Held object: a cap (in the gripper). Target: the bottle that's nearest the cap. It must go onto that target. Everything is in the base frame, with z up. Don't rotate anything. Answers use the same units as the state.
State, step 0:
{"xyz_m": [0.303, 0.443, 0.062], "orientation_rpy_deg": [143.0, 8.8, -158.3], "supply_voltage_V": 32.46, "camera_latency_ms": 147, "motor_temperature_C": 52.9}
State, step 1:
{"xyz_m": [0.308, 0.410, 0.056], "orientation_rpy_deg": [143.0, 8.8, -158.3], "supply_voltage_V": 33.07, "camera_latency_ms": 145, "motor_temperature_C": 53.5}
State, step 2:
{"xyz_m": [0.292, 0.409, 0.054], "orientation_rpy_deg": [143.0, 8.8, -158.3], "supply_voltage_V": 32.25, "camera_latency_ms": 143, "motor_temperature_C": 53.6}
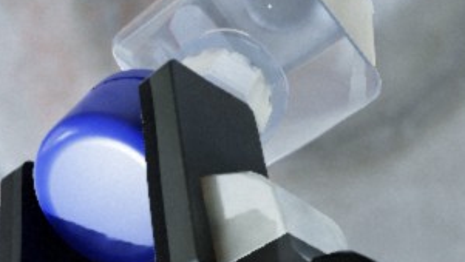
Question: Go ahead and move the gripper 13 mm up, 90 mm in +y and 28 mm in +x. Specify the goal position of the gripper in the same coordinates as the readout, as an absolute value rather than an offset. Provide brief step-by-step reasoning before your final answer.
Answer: Now at [0.292, 0.409, 0.054]
Move by [0.028, 0.090, 0.013]
x: 0.292 + 0.028 = 0.320
y: 0.409 + 0.090 = 0.499
z: 0.054 + 0.013 = 0.067
Answer: [0.320, 0.499, 0.067]

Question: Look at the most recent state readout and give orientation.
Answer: [143.0, 8.8, -158.3]

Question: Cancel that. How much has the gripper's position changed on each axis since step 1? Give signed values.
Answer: [-0.016, -0.001, -0.002]

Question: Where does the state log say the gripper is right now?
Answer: [0.292, 0.409, 0.054]
